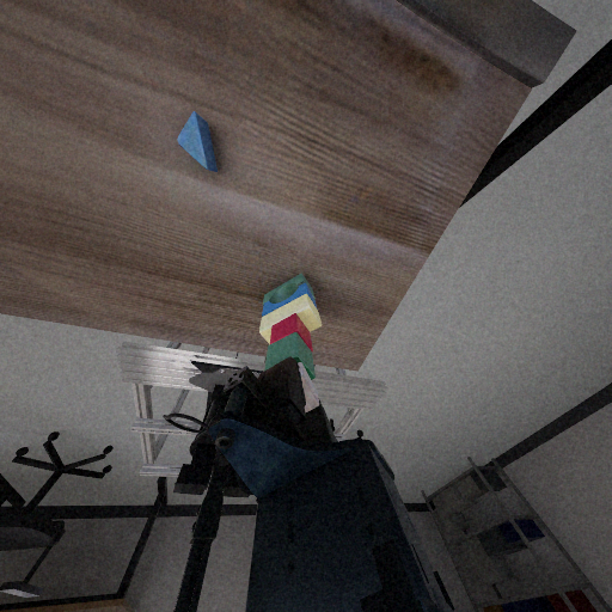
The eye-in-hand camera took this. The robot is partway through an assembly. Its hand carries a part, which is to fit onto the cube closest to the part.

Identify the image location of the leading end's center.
(290, 385)

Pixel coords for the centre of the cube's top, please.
(290, 375)

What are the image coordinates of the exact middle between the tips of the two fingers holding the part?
(292, 388)

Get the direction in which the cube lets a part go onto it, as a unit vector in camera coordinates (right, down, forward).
[-0.09, -0.50, 0.86]

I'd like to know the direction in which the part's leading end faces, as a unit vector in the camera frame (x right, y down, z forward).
[-0.10, -0.28, 0.95]

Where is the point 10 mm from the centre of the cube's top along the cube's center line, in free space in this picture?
(291, 386)

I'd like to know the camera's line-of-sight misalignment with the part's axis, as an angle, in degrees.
38

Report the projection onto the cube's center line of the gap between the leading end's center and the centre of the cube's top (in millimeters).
8

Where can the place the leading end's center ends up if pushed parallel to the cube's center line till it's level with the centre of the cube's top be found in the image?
(290, 375)

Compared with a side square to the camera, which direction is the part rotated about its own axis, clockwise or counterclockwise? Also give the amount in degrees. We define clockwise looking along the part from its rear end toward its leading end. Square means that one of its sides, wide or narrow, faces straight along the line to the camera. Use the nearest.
24° counterclockwise

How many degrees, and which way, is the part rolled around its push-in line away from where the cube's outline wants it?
6° clockwise.

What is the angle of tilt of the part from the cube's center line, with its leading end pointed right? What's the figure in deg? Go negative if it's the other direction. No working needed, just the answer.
0

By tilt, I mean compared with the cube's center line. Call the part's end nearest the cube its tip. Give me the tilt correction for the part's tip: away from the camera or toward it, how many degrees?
Toward the camera, 14°

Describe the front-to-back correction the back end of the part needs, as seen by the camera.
Leaning away from the camera

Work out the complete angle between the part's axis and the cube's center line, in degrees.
14
